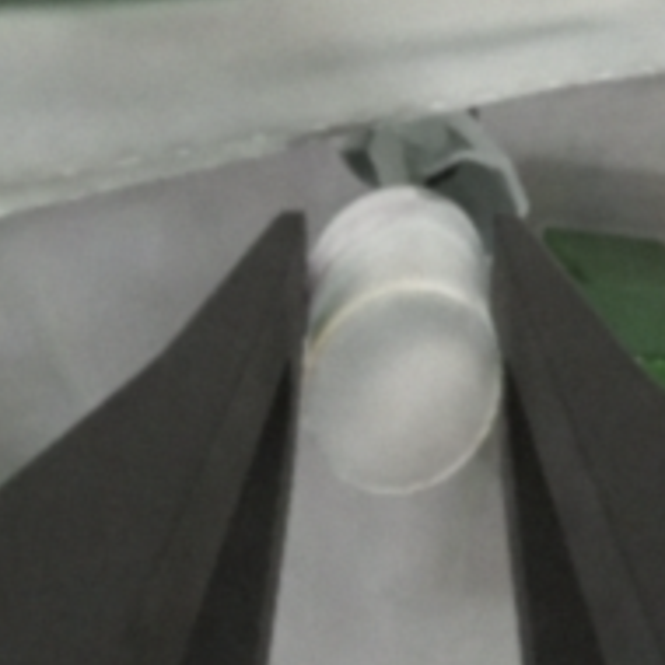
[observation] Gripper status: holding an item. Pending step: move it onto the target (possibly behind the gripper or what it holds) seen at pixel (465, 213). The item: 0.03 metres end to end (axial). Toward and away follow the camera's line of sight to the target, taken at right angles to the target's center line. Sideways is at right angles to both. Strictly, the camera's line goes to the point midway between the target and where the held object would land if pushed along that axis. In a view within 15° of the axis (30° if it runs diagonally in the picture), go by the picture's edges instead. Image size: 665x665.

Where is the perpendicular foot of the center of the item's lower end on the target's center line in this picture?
[479, 237]

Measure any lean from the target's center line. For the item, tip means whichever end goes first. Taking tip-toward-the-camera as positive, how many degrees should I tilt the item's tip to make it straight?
13 degrees

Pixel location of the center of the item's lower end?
[394, 274]

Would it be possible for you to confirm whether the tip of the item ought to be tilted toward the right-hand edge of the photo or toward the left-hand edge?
It ought to be tilted toward the left-hand edge.

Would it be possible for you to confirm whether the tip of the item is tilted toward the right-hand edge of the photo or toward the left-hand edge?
It is tilted toward the right-hand edge.

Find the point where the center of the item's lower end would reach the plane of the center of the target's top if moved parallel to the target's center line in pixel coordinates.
[384, 248]

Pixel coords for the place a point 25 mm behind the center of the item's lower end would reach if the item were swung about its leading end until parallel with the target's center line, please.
[446, 410]
